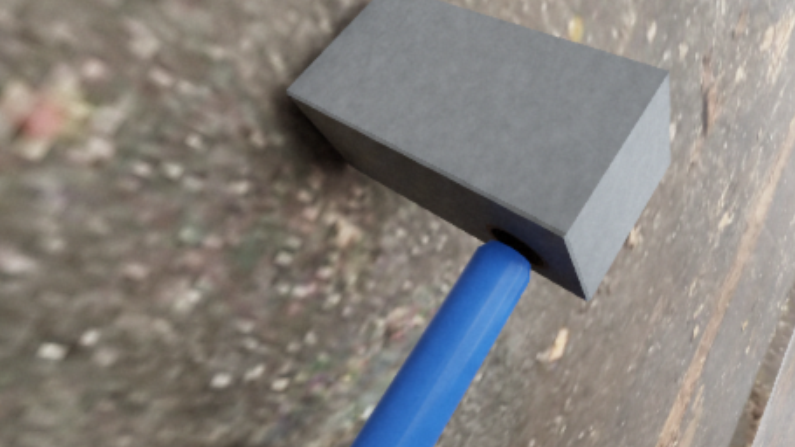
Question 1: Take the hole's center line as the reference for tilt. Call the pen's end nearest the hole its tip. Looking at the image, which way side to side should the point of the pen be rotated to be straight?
Right
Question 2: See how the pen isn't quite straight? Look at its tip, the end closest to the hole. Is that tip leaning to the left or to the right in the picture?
Left
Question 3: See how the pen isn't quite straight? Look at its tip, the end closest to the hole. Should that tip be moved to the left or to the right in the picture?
Right
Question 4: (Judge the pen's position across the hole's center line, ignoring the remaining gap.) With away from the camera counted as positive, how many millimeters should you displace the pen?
4 mm
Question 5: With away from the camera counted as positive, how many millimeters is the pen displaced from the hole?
-4 mm
